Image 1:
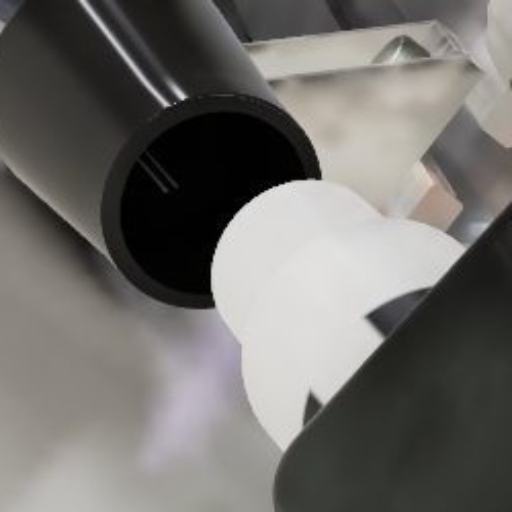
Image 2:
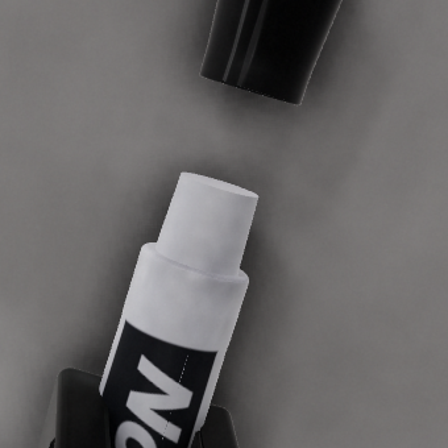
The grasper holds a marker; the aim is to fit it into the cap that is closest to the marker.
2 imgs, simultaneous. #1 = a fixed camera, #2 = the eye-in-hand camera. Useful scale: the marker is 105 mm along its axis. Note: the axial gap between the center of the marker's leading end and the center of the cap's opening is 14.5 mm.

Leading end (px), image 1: [299, 266]
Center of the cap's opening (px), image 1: [214, 204]
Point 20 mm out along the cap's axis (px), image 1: [317, 321]
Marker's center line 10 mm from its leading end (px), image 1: [355, 327]
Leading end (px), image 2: [219, 184]
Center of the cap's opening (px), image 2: [249, 91]
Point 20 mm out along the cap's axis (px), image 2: [209, 217]
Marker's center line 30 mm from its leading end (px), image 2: [162, 370]
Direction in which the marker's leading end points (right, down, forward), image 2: [0.28, -0.95, -0.13]
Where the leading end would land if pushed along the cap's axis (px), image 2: [249, 91]
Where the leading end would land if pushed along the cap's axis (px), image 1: [225, 183]
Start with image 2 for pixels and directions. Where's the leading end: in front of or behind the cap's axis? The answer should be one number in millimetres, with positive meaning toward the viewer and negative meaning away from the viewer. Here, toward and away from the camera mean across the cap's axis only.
2
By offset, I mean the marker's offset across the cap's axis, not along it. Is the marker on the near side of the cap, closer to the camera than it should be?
Yes
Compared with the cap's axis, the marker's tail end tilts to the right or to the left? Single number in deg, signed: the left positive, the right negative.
0
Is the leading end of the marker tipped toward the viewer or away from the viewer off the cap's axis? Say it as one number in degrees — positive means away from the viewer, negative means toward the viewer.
0
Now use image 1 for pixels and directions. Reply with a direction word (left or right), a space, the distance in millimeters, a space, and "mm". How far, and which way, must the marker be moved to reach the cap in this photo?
left 1 mm
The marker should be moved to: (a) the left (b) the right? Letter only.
a
